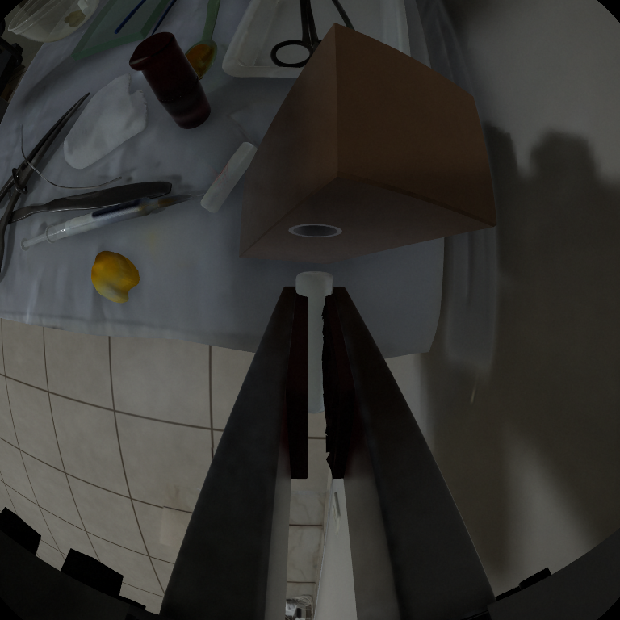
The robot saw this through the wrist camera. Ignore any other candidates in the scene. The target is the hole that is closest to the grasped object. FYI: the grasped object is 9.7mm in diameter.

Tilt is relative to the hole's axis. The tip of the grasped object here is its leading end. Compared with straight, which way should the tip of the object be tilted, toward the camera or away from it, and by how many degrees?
Away from the camera, 12.1°
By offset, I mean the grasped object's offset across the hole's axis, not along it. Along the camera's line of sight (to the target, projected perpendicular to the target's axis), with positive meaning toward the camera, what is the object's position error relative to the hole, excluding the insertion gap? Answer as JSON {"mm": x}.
{"mm": -2.0}
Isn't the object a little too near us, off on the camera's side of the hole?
No
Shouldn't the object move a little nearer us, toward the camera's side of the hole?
Yes
